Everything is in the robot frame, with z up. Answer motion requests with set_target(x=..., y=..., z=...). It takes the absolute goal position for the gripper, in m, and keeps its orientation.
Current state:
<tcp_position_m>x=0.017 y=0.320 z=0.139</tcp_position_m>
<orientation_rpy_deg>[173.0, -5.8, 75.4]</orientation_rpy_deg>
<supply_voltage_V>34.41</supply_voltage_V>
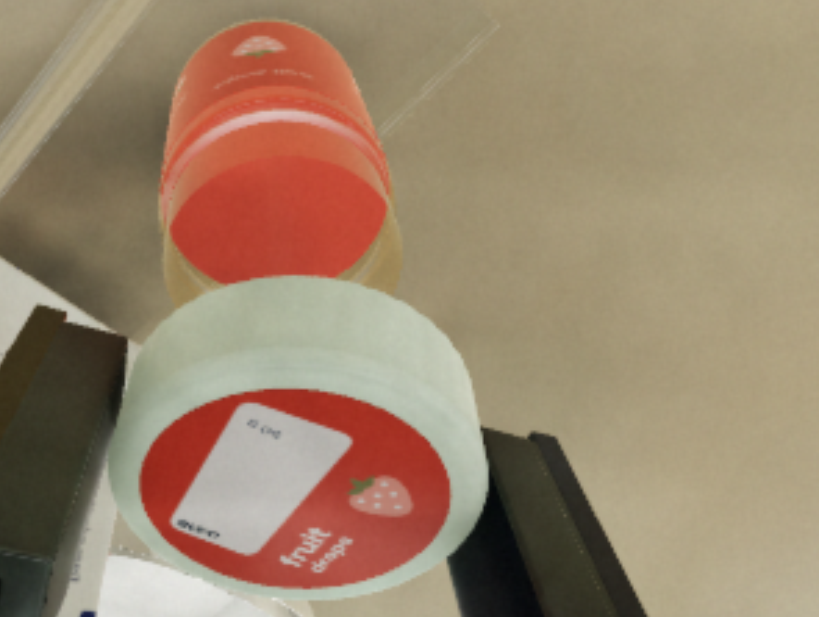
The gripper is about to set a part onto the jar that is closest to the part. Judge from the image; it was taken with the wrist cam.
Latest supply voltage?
34.41 V
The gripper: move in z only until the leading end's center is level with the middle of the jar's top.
set_target(x=0.017, y=0.320, z=0.103)
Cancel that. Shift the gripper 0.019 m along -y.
set_target(x=0.017, y=0.301, z=0.139)
